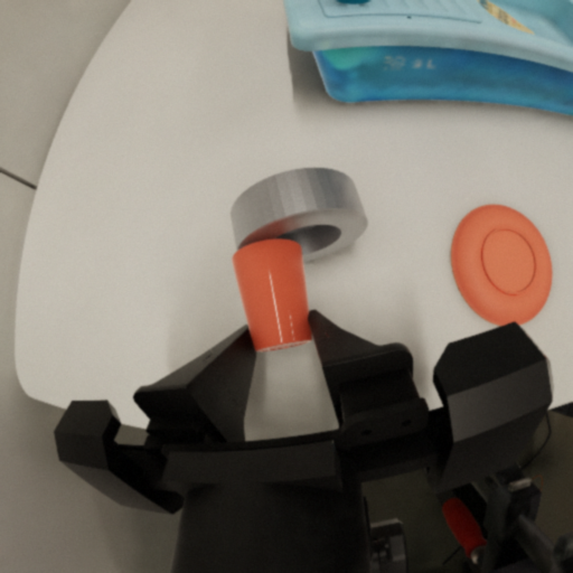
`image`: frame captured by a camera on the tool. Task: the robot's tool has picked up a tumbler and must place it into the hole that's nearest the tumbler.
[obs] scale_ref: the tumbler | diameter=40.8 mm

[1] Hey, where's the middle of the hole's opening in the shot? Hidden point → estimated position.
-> [303, 242]
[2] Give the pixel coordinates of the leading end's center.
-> [266, 255]
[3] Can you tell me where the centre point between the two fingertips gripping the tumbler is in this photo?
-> [283, 321]
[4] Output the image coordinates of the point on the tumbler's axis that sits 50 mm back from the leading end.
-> [282, 340]
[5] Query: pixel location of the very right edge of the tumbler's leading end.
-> [301, 247]
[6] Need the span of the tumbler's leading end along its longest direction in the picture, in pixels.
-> 71 px
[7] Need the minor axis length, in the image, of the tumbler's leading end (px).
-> 28 px
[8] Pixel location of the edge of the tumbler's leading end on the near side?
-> [260, 240]
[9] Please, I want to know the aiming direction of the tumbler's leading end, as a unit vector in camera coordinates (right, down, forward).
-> [-0.19, -0.94, 0.28]
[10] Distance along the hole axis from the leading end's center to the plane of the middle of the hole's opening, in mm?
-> 2.7 mm
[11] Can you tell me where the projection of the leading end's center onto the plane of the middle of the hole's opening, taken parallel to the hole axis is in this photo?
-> [265, 250]
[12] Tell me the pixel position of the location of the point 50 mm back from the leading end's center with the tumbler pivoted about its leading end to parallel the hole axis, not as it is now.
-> [285, 340]
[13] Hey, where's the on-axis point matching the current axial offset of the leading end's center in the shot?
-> [305, 246]
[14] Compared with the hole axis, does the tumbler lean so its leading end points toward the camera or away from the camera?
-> Away
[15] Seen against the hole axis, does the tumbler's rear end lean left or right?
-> Left
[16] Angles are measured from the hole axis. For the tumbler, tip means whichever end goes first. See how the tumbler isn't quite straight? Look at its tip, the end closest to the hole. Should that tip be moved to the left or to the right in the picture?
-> Left
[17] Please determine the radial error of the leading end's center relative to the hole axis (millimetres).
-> 22.7 mm
